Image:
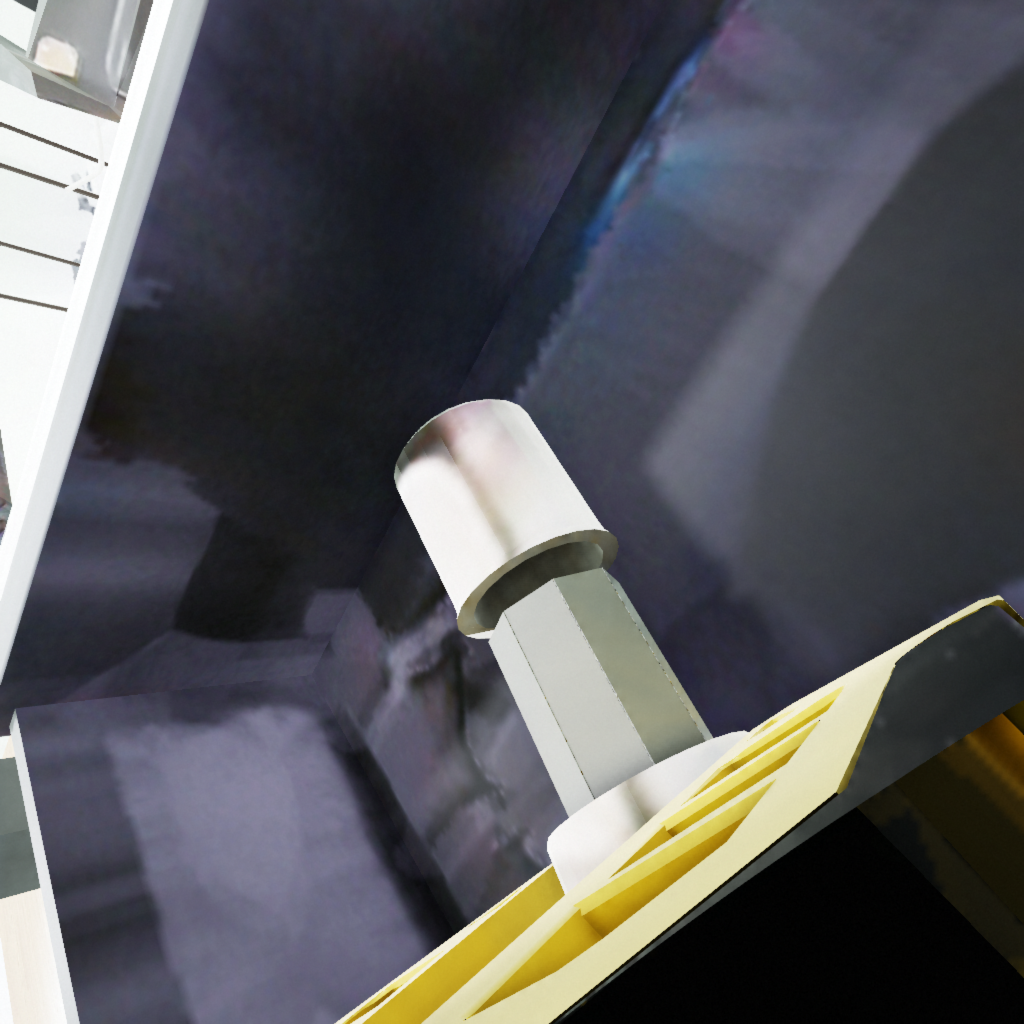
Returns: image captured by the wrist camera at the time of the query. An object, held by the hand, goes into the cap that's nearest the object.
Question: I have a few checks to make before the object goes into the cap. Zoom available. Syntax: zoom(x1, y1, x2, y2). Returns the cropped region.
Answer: zoom(220, 400, 700, 880)
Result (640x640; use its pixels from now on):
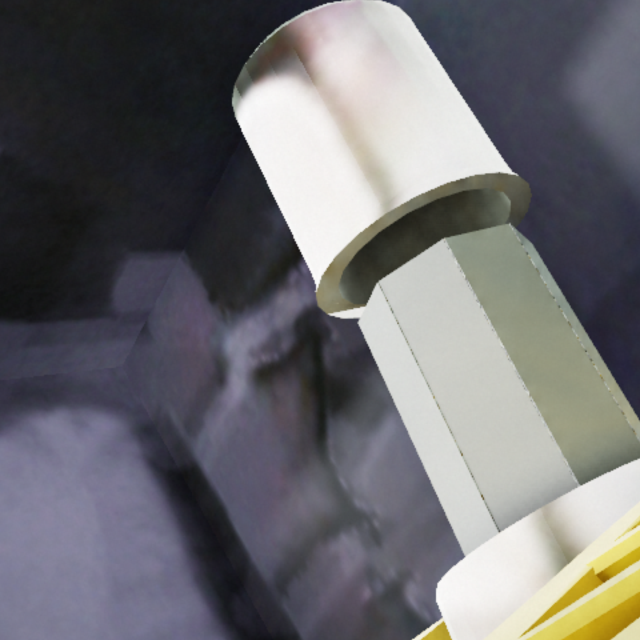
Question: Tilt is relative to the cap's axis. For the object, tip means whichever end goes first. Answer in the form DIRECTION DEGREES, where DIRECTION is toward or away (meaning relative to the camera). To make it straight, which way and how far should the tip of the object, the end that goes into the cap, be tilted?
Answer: toward 3
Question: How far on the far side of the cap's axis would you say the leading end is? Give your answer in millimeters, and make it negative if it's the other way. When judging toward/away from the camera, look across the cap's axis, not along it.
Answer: -4.5
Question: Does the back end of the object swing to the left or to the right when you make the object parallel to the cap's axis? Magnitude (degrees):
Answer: 1 degree right
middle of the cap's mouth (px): (426, 249)
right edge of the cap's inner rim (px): (510, 200)
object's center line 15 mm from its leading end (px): (526, 432)
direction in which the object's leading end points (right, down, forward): [-0.41, -0.74, 0.53]
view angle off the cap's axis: 68 degrees
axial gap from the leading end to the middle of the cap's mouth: 5.5 mm
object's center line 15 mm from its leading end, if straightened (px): (532, 431)
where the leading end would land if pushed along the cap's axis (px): (418, 233)
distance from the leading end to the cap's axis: 4.5 mm
